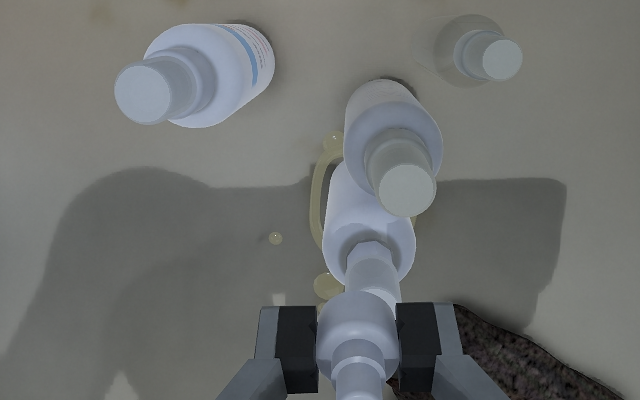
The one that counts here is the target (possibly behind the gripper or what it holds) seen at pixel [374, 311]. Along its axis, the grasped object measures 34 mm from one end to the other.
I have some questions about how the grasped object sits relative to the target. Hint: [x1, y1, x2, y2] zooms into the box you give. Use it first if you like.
[250, 220, 430, 400]
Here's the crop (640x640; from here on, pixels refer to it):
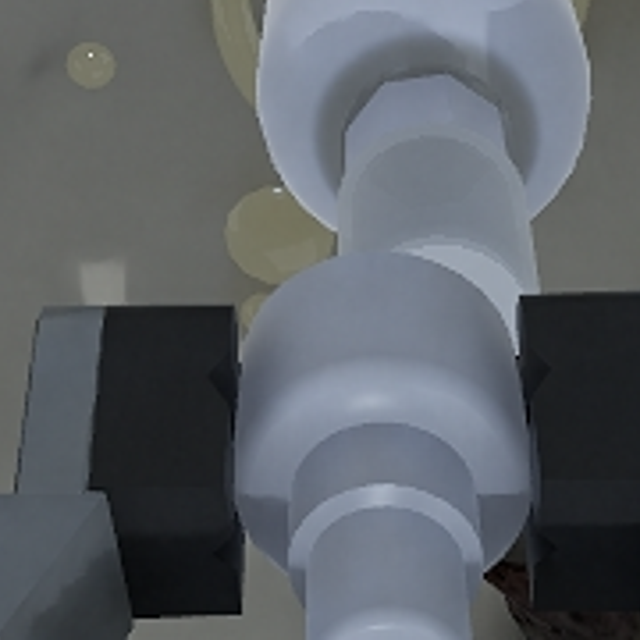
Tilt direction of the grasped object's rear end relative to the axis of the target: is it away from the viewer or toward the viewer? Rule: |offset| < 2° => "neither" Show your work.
If it were straight, the grasped object would be seen about 31° from end-on
It's seen about 34° from end-on
Its rear end leans 34 - 31 = 3° away from the viewer, so its leading end points toward the viewer
Final answer: Away
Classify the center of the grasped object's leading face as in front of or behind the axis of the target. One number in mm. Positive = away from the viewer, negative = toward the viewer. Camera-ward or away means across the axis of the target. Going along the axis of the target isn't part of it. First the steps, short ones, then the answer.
Leading end at (378, 371), target at (440, 324)
Gap along the axis ≈ 12.2 mm
Pushed straight on, it lands at (376, 295)
Its miss has a component of 31.4 px toward the viewer
Scale that way ≈ 10.42 px/mm
Offset = 31.4 / 10.42 = 3.0 mm
Final answer: -3.0
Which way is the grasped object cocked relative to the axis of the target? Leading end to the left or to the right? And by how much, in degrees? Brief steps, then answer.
Leading end at (378, 371)
20 mm back along its center line: (384, 537)
If it were straight, that would be at (380, 525)
The difference has a component of 3.2 px to the right
At about 14.48 px/mm, that's 3.2 / 14.48 = 0.2 mm
Its rear end leans asin(0.2 / 20) = 1° that way, so its leading end points to the left
Final answer: Left, 1°
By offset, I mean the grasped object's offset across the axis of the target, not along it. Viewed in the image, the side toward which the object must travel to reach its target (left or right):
Right
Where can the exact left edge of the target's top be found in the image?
(344, 328)
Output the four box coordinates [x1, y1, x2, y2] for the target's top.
[346, 240, 535, 407]
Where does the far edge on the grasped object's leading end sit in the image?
(384, 486)
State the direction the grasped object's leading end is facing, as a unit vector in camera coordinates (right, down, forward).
[0.04, -0.36, 0.93]
